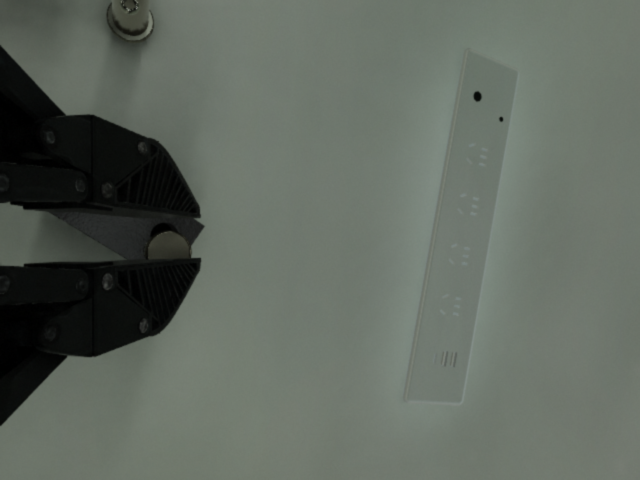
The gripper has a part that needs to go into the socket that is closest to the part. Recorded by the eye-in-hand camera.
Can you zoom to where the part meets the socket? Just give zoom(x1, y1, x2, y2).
zoom(100, 220, 200, 320)
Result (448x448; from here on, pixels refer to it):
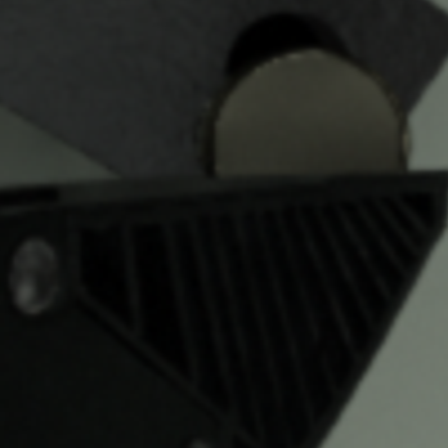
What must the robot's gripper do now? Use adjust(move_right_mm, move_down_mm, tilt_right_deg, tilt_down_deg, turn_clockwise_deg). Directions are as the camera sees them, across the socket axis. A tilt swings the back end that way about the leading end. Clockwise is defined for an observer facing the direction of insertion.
adjust(4.3, -7.9, -1, 3, 0)
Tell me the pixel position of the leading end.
(254, 139)
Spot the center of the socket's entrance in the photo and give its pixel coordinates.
(289, 71)
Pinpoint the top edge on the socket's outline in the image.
(288, 11)
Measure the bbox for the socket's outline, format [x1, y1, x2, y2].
[225, 11, 352, 131]
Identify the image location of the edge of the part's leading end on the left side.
(192, 141)
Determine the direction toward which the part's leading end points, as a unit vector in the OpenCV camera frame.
[-0.40, 0.02, 0.91]
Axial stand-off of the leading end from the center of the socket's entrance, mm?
Hard to tell when looking along the axis: about 0 to 22 mm. A side view would help.
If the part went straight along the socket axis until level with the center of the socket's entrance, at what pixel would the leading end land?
(253, 138)
